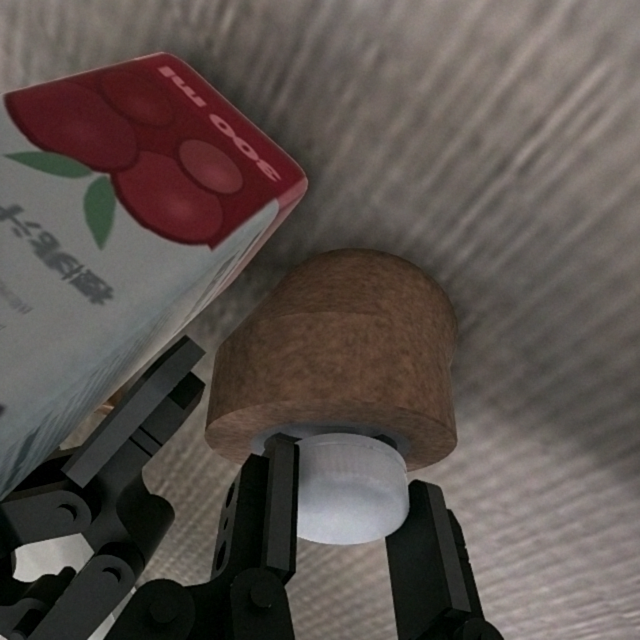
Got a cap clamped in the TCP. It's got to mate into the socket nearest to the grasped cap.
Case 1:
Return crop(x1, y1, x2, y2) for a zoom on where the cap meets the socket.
crop(210, 310, 470, 570)
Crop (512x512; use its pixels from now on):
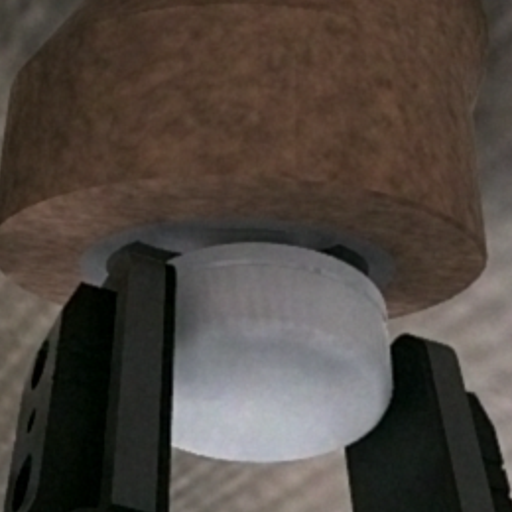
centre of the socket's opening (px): [236, 271]
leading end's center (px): [254, 315]
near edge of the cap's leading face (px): [256, 237]
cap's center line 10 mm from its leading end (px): [254, 377]
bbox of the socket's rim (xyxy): [105, 227, 369, 307]
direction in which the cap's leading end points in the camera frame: [0.03, -0.68, 0.73]
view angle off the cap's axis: 58°
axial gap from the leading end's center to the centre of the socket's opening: 6.8 mm
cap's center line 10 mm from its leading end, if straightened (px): [254, 385]
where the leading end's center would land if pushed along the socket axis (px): [255, 269]

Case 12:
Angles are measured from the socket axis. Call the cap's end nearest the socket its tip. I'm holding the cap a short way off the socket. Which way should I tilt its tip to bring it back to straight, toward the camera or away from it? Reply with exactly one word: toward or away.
toward

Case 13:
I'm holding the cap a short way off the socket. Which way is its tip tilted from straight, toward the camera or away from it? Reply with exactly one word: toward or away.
away

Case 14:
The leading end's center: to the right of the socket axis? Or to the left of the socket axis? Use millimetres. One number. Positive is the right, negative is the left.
2.8
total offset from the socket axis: 3.0 mm
